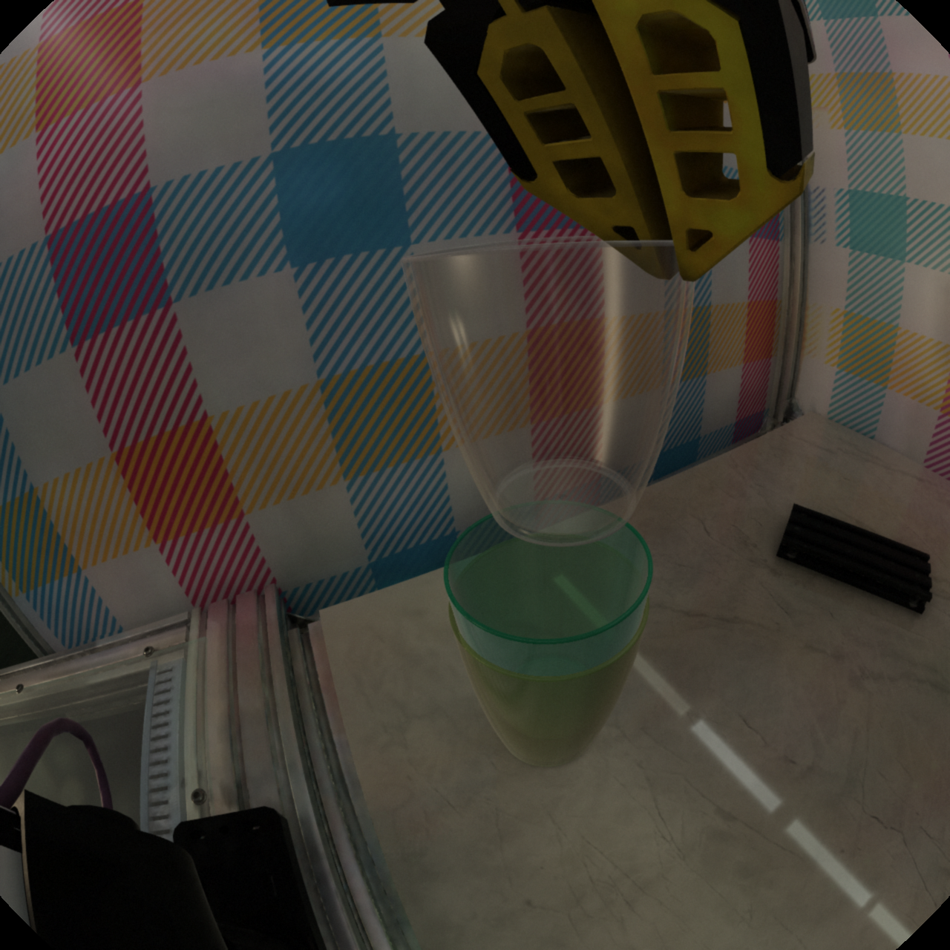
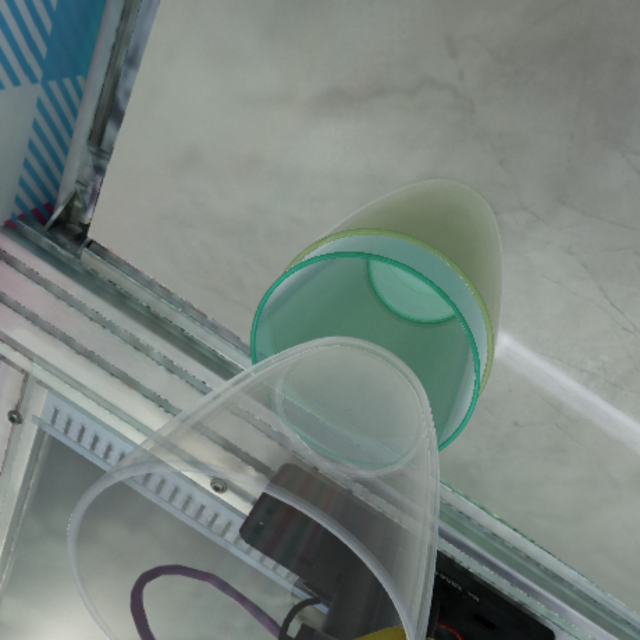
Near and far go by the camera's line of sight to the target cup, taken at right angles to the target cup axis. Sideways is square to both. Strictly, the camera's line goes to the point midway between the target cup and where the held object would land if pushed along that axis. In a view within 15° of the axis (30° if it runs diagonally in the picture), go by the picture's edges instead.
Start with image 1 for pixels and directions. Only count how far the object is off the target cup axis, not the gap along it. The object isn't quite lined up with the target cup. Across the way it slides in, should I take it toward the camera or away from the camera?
away

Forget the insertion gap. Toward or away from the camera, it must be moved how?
Away from the camera

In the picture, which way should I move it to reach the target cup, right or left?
left

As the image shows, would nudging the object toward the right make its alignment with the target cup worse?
Yes

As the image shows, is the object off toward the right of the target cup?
Yes
